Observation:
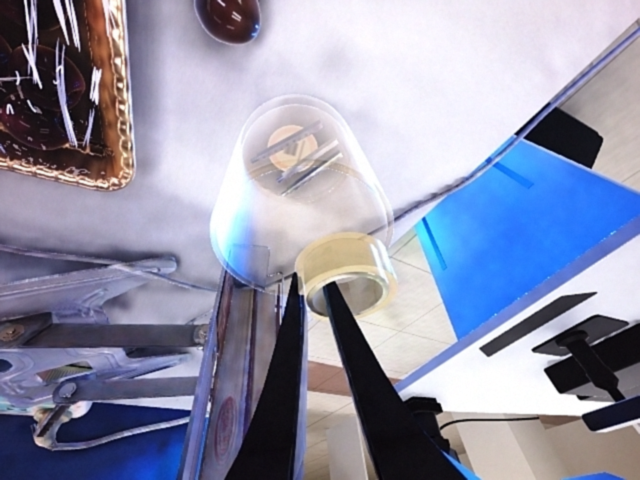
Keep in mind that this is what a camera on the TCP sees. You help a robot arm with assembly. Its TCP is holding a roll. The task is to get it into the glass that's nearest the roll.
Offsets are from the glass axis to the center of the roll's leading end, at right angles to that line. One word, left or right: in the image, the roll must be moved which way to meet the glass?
left
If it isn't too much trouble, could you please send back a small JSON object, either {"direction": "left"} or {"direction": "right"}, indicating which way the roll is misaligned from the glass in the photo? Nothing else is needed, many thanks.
{"direction": "right"}
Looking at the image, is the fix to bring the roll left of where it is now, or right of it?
The fix is to bring it left.
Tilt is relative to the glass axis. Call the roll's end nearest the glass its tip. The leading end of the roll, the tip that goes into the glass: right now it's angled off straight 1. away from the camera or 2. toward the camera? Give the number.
2
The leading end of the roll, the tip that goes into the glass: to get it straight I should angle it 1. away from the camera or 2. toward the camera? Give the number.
1
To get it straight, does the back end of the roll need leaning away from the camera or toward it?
Toward the camera
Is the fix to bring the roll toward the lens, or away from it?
Toward the lens, 10 mm.
